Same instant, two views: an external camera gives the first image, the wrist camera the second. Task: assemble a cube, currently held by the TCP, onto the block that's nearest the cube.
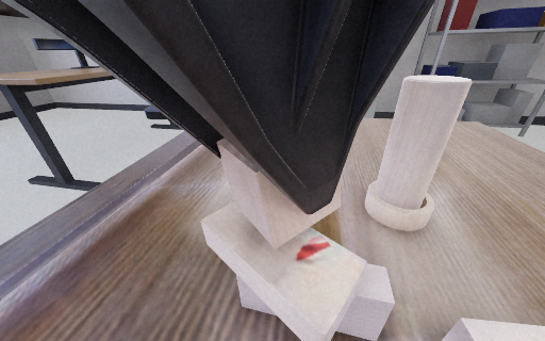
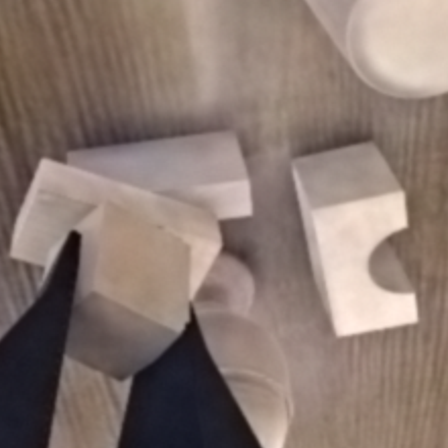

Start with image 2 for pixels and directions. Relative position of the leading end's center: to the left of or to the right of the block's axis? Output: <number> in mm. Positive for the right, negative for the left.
0.6
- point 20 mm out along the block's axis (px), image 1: (274, 195)
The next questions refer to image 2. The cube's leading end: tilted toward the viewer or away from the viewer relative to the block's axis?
toward
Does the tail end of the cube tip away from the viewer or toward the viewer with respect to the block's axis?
away
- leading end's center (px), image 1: (284, 205)
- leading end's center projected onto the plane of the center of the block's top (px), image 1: (284, 222)
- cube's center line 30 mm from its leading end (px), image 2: (105, 337)
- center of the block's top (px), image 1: (275, 238)
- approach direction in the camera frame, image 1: [0.02, 0.87, 0.50]
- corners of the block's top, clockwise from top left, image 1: (199, 219), (251, 190), (371, 262), (323, 337)
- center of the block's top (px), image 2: (116, 251)
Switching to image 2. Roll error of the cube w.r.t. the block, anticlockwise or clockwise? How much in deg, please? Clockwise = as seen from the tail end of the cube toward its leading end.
clockwise, 12.0°
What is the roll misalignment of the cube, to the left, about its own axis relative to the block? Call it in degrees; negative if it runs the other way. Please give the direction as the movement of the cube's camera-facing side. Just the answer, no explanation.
-12.0
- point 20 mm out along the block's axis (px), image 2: (117, 300)
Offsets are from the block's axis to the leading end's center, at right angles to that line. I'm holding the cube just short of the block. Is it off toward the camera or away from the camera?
It's off toward the camera.
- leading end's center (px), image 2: (118, 247)
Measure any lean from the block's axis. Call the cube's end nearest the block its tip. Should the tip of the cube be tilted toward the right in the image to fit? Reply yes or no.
no
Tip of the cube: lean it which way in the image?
Left
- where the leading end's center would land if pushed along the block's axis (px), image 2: (118, 227)
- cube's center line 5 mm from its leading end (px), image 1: (282, 196)
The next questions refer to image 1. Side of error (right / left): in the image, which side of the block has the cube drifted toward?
Right
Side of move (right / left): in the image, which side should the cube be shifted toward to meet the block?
Left
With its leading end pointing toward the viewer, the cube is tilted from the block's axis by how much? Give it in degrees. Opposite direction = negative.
-3.4
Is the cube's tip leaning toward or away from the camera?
It's leaning away from the camera.
